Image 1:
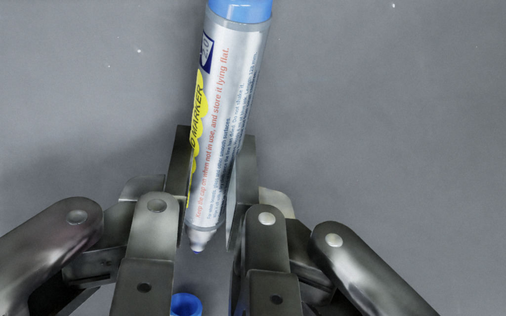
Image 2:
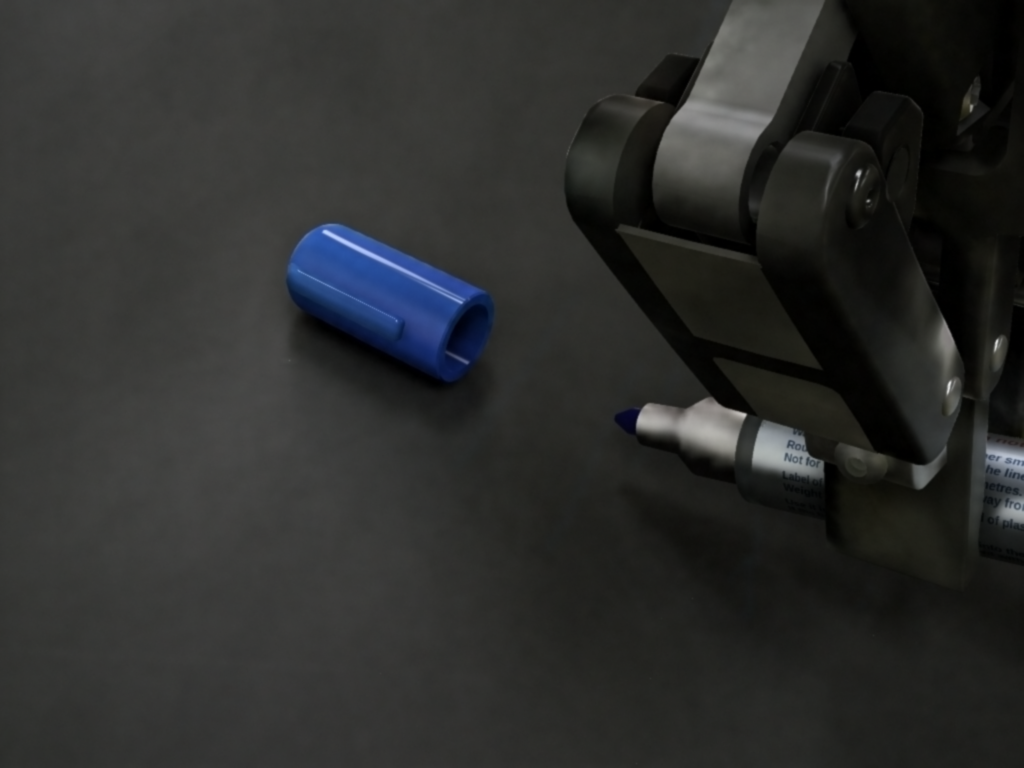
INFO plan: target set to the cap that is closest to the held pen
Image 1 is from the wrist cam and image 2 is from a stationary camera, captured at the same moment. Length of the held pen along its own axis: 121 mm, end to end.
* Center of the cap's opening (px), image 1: (184, 305)
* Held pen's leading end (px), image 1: (196, 252)
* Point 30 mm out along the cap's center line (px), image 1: (192, 255)
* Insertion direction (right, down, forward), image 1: [-0.19, 0.89, 0.42]
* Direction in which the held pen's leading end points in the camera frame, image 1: [-0.19, 0.71, 0.67]
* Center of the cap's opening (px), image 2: (466, 338)
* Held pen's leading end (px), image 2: (615, 417)
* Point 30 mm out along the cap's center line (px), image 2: (611, 408)
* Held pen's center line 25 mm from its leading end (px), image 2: (747, 444)
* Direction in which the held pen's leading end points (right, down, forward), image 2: [-0.81, -0.16, 0.57]
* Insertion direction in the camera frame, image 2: [-0.83, -0.41, 0.39]
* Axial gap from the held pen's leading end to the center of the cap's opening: 32 mm
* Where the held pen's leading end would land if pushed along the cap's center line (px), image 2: (461, 342)
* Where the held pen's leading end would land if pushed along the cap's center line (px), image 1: (187, 306)

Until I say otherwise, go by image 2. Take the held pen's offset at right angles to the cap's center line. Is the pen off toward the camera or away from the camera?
toward the camera

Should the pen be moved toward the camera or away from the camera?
away from the camera

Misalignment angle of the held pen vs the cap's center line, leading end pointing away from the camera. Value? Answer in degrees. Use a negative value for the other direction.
13

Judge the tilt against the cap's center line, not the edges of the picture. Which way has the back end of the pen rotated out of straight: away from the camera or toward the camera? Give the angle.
Toward the camera, 13°

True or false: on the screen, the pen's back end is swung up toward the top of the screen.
True

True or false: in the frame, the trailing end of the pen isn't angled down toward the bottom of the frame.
True

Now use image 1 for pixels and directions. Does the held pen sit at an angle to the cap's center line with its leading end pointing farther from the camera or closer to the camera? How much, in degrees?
18 degrees farther

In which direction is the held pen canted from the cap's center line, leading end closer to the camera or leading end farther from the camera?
Farther
